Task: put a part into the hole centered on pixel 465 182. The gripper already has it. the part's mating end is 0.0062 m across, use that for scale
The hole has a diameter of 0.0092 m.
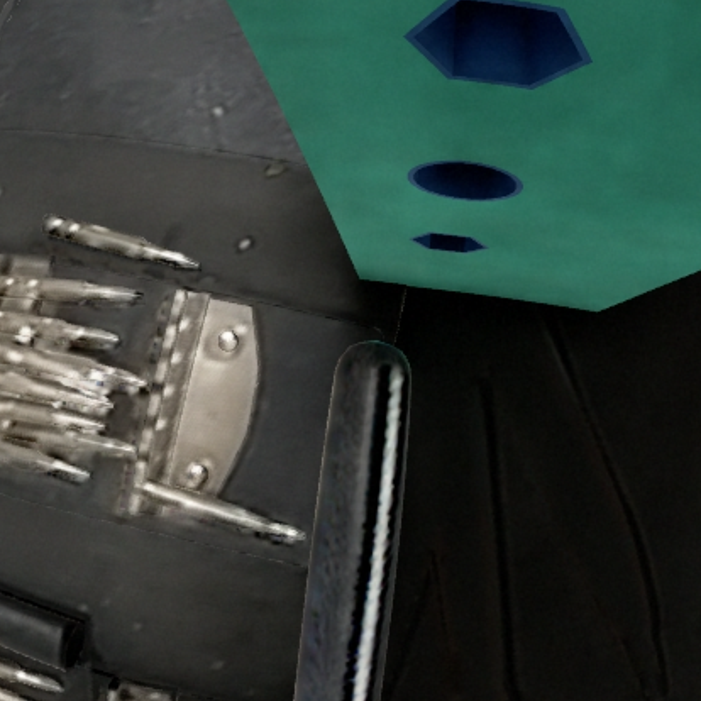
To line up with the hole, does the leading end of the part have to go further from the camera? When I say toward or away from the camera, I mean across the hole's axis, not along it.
yes
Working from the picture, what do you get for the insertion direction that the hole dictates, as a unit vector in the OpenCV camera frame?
[0.10, -0.99, -0.13]
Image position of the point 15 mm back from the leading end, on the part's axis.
(354, 551)
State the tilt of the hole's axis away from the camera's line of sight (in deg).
70
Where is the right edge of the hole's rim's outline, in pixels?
(516, 189)
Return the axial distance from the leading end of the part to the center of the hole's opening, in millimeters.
16
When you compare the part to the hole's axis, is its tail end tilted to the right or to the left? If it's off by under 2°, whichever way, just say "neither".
neither
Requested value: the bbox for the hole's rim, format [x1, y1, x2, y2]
[413, 163, 517, 199]
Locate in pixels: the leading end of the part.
(376, 340)
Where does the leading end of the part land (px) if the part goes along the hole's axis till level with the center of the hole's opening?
(396, 133)
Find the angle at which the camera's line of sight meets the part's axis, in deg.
80
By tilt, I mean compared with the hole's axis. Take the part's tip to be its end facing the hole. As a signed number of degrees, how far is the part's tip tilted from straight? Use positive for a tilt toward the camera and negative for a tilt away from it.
-6°
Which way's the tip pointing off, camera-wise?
Away from the camera.
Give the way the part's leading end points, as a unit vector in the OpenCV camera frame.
[0.10, -0.99, -0.04]
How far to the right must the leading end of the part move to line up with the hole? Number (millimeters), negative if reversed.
6
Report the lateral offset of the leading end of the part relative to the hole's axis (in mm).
11
